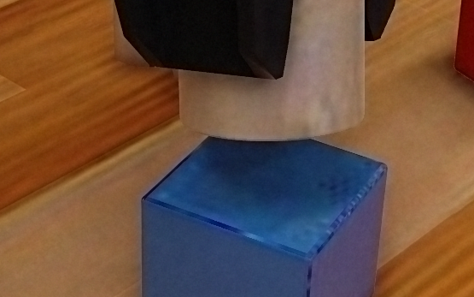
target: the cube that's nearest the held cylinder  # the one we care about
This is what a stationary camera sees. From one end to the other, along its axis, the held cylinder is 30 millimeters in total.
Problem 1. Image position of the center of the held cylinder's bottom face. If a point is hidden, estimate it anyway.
(272, 119)

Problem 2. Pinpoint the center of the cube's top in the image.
(268, 179)

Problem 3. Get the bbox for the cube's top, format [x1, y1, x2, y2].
[136, 110, 391, 258]

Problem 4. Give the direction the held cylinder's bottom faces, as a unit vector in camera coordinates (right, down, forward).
[-0.02, 0.98, 0.22]

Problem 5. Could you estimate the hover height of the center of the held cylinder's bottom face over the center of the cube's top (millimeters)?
10 mm

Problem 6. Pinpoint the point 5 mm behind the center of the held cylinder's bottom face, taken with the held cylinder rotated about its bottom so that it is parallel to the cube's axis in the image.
(274, 93)

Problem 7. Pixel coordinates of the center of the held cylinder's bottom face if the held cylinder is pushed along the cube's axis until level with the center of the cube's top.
(270, 172)

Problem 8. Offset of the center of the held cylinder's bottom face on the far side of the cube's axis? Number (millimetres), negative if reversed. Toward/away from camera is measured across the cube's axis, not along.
+2

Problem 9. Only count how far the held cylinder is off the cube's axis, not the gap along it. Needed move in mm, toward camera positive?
2 mm

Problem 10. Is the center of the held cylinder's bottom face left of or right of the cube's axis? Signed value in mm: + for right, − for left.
0

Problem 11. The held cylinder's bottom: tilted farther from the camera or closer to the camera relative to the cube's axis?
closer

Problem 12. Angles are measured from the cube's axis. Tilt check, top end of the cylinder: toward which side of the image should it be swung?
Right

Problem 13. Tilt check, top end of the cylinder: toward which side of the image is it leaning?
Left
